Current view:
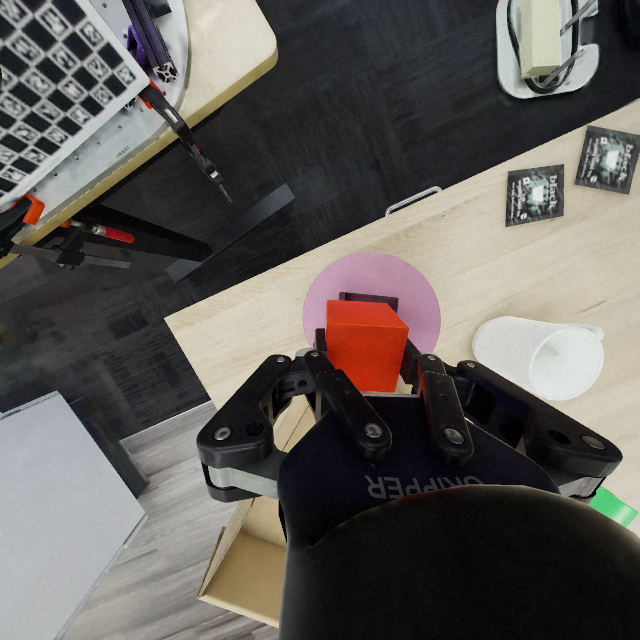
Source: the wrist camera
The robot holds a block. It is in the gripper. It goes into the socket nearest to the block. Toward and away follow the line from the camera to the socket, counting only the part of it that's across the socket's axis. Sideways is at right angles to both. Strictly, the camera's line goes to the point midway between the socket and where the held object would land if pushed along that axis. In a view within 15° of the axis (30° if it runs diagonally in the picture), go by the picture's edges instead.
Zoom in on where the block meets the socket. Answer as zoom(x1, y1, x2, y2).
zoom(300, 260, 430, 390)
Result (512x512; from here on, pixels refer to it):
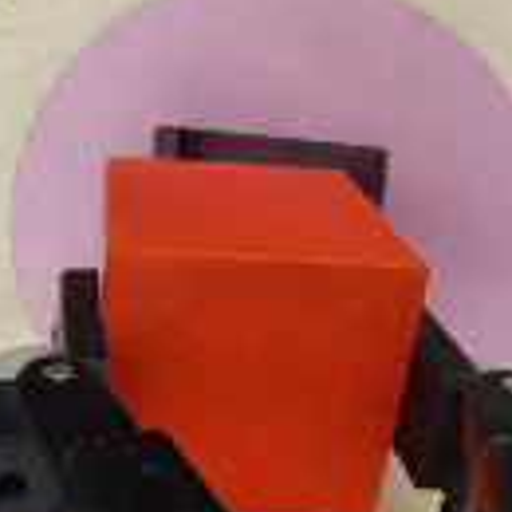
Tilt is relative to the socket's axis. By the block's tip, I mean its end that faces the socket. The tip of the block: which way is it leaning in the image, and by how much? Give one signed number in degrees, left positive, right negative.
18.5°
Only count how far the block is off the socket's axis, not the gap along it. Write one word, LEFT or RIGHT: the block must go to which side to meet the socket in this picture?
RIGHT
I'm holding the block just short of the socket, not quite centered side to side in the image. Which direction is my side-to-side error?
Leftward.
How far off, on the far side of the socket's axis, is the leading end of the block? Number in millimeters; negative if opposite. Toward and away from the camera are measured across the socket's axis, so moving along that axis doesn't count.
6
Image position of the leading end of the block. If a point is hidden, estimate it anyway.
(211, 270)
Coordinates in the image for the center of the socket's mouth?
(255, 247)
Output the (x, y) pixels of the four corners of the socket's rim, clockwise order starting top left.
(153, 124), (392, 148), (357, 372), (136, 333)
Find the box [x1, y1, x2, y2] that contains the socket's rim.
[136, 124, 392, 372]
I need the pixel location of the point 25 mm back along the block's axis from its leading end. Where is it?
(225, 322)
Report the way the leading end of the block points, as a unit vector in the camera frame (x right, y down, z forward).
[0.03, -0.37, 0.93]
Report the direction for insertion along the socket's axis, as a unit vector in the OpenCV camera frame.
[0.32, -0.23, 0.92]
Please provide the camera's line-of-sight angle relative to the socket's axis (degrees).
15.9
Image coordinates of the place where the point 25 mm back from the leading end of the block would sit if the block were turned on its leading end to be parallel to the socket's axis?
(188, 304)
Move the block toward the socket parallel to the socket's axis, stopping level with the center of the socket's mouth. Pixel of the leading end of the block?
(222, 254)
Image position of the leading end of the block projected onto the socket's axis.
(246, 263)
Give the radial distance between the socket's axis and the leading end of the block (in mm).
8
